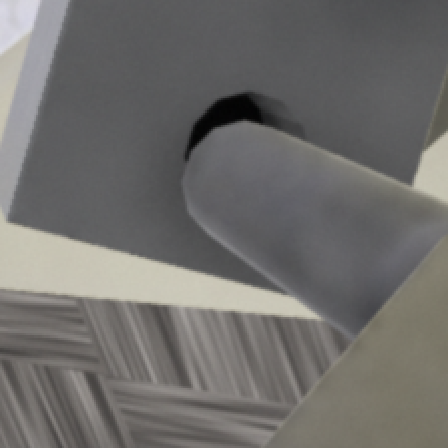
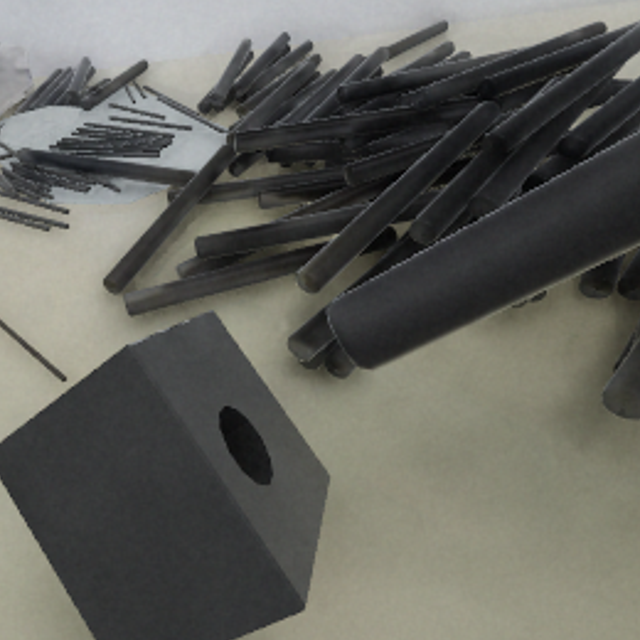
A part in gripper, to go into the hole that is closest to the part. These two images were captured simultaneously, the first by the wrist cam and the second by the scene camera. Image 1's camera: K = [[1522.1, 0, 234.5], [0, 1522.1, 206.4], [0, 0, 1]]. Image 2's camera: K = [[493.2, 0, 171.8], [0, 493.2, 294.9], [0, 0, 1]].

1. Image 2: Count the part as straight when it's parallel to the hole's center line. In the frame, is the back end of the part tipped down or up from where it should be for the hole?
down
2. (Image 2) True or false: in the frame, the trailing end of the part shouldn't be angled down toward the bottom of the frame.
True
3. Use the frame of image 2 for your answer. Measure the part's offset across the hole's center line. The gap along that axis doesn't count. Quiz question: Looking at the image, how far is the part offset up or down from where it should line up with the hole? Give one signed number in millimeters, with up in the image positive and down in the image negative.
+5 mm
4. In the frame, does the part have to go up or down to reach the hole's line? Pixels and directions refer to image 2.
It has to go down in the frame.
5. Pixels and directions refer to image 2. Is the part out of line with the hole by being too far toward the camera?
Yes
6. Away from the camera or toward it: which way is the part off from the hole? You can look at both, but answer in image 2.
toward
